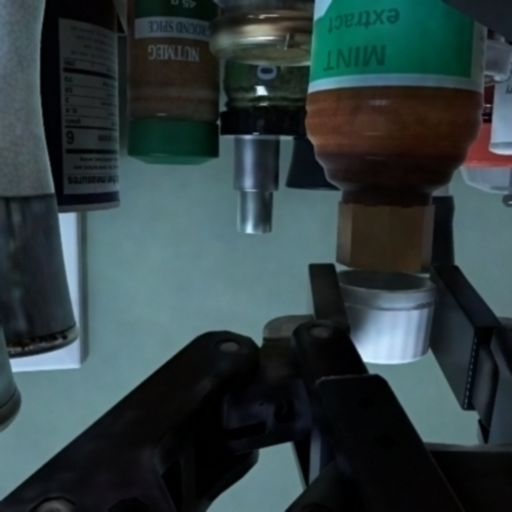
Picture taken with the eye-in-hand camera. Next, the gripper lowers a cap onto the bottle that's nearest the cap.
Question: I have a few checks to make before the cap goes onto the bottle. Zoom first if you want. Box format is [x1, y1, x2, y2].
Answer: [280, 200, 480, 400]
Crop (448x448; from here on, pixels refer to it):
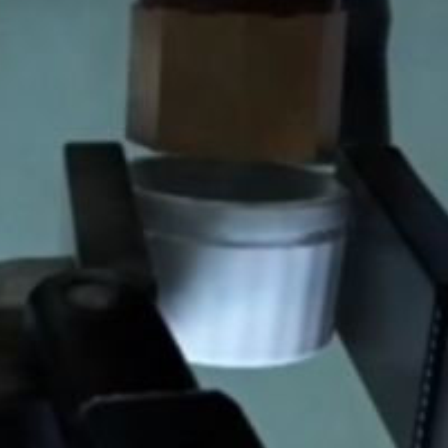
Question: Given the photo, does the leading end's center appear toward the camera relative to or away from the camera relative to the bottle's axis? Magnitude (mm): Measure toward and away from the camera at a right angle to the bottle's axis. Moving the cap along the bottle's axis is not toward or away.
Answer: away, 1.5 mm
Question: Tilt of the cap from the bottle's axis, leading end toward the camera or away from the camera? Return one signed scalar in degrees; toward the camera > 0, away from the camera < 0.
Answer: +1
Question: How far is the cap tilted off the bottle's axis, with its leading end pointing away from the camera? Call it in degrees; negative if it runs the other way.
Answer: -1
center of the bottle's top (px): (230, 143)
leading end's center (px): (225, 177)
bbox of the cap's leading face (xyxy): [100, 153, 355, 206]
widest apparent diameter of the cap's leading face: 255 px
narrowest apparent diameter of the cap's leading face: 51 px
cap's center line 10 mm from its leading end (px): (220, 257)
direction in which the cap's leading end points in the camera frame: [0.02, -0.98, -0.18]
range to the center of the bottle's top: 16.6 cm
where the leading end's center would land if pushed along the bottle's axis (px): (227, 141)
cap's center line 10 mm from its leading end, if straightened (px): (221, 258)
